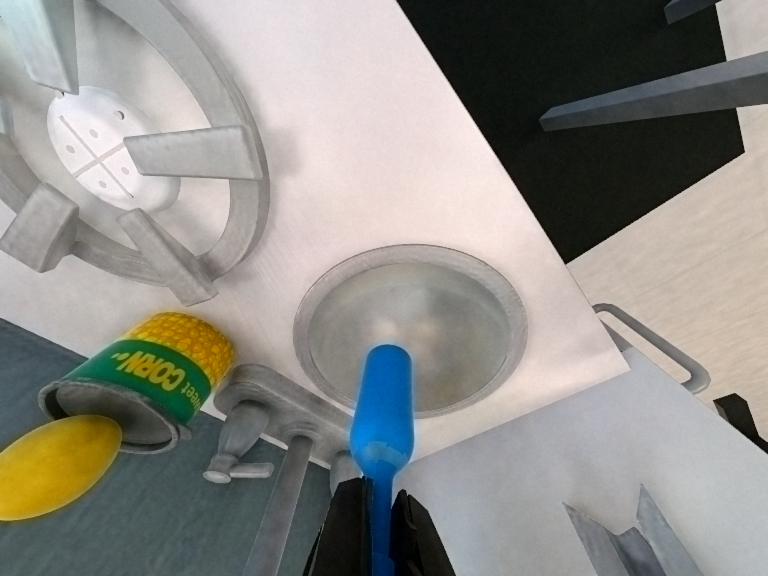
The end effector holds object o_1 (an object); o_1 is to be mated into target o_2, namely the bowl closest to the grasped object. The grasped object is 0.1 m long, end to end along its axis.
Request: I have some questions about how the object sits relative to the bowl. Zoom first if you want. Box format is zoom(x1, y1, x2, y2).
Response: zoom(100, 146, 530, 576)
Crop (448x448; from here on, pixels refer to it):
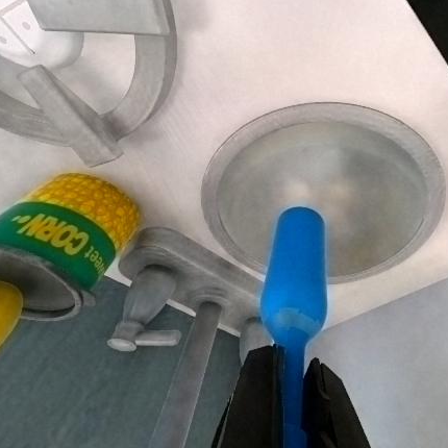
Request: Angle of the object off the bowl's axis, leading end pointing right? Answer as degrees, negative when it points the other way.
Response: 3
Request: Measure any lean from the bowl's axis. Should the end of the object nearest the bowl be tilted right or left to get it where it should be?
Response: left
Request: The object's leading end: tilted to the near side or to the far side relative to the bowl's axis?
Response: far side
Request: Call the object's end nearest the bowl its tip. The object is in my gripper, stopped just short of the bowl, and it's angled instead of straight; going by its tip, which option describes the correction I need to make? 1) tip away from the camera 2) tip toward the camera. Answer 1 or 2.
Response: 2
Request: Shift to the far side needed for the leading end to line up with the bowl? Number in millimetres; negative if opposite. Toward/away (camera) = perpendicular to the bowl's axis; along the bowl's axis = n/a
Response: 1.2
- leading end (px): (301, 223)
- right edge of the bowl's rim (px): (426, 214)
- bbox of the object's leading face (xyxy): [278, 205, 324, 240]
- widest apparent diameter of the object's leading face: 46 px
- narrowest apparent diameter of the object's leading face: 35 px
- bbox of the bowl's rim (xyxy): [217, 122, 428, 278]
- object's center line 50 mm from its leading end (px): (294, 297)
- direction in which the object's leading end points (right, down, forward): [0.08, -0.44, 0.89]
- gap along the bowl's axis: 6.7 mm
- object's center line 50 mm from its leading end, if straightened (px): (300, 302)
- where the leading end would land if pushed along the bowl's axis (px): (301, 216)
